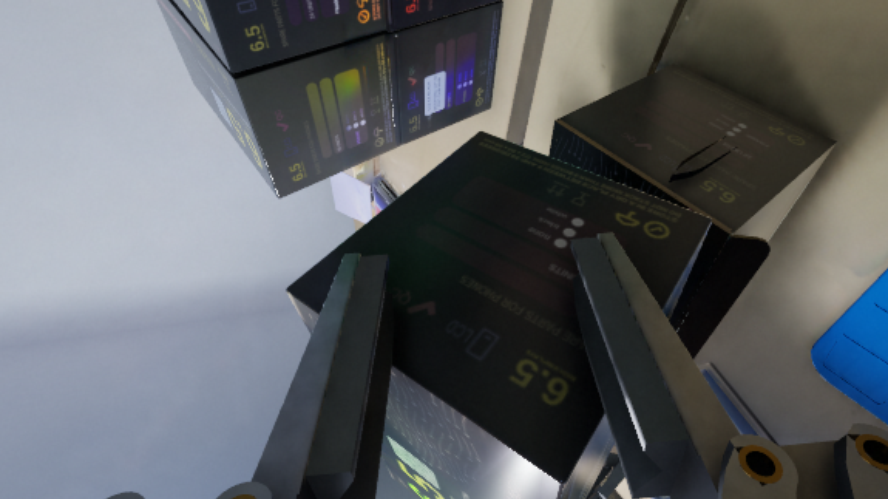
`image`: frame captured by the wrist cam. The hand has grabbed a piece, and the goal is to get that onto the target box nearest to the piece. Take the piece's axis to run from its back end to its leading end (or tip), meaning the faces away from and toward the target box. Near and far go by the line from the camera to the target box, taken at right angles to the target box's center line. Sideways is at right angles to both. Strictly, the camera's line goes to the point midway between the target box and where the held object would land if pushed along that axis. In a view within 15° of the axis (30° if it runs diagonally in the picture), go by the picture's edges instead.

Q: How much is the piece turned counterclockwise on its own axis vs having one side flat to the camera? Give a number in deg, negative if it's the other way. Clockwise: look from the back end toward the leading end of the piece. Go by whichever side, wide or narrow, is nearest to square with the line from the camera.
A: 15

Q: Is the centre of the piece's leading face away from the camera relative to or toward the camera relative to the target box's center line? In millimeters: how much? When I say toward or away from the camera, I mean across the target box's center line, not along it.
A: toward, 15.6 mm

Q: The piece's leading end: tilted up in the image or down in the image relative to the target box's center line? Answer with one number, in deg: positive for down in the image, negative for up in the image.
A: -15

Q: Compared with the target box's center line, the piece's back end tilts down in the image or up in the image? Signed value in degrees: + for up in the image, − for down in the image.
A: -15

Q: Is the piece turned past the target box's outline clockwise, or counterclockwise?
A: counterclockwise

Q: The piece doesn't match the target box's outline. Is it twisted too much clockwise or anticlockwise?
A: anticlockwise

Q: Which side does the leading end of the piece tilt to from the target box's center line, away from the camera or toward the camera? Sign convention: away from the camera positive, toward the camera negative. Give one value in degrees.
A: 4
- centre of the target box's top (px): (592, 291)
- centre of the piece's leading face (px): (564, 306)
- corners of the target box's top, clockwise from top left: (554, 119), (734, 236), (621, 419), (521, 320)
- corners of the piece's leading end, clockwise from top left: (480, 128), (714, 217), (622, 428), (492, 349)
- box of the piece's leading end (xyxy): [480, 128, 714, 428]
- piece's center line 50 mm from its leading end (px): (509, 383)
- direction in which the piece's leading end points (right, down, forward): [0.57, -0.61, 0.55]
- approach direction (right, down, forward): [0.77, -0.45, 0.46]
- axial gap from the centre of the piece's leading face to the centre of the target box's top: 29.0 mm
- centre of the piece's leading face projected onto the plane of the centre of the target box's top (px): (603, 278)
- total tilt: 15 degrees
